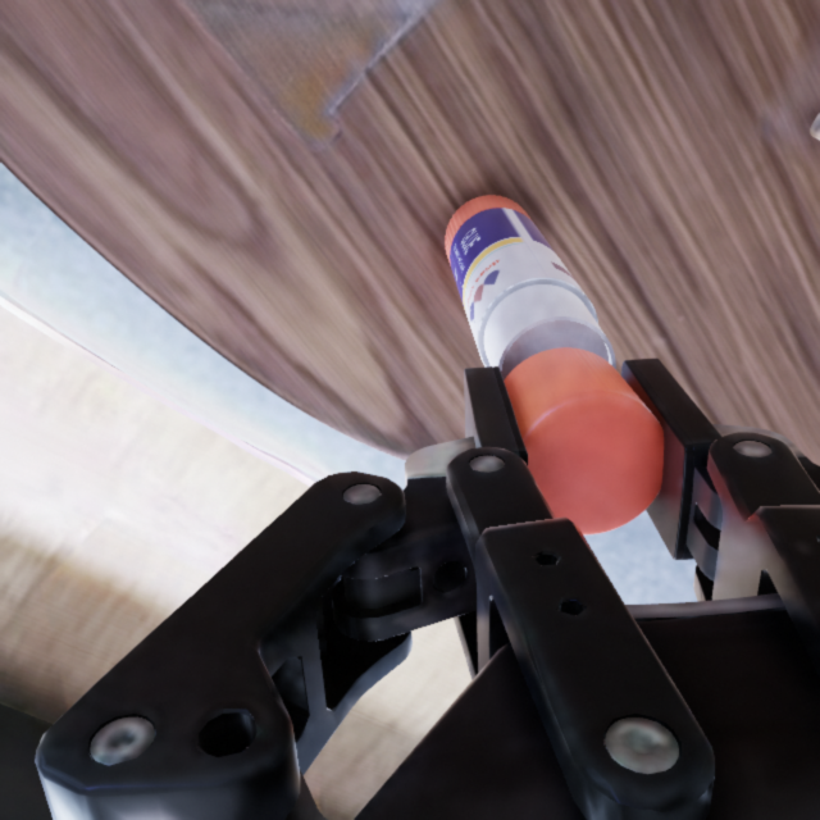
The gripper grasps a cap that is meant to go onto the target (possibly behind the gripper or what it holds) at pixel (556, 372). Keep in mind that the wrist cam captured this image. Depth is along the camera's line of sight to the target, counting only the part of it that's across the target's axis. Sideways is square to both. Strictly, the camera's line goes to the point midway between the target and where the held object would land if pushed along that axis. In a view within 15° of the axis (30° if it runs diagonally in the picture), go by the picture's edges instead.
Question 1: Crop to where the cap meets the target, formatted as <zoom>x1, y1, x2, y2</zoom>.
<zoom>400, 300, 690, 590</zoom>
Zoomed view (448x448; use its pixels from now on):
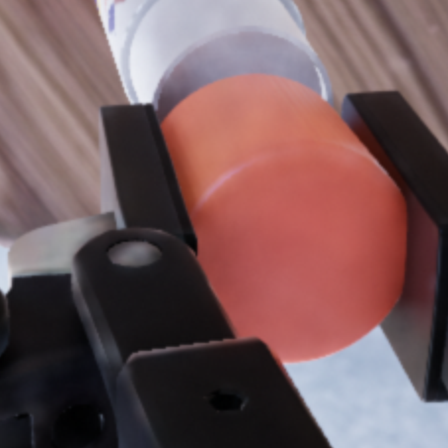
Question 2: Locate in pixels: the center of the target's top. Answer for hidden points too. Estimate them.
x=241, y=112
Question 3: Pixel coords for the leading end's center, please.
x=247, y=175
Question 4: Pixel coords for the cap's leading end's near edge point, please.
x=203, y=86
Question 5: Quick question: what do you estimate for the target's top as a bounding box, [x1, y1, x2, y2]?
[149, 25, 333, 194]
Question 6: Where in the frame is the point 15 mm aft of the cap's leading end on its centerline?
x=275, y=222
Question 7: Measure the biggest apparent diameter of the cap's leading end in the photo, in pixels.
215
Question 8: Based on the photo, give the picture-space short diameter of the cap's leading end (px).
193
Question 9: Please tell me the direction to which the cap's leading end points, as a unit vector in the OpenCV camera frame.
[-0.05, -0.35, 0.93]
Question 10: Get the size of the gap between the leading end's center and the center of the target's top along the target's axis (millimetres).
6.2
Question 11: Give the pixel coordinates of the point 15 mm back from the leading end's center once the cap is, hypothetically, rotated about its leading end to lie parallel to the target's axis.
x=274, y=233
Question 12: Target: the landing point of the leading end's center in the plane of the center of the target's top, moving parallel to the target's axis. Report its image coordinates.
x=237, y=154
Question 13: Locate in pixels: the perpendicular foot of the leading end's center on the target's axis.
x=251, y=133
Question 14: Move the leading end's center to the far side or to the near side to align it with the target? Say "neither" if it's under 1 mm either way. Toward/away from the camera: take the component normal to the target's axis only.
near side
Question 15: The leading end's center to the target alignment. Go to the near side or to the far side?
near side
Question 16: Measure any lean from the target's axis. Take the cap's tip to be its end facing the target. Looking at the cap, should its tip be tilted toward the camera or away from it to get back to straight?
toward
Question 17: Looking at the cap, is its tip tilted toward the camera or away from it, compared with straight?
away
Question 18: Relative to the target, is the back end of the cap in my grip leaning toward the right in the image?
Yes
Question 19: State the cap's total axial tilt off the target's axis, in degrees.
6
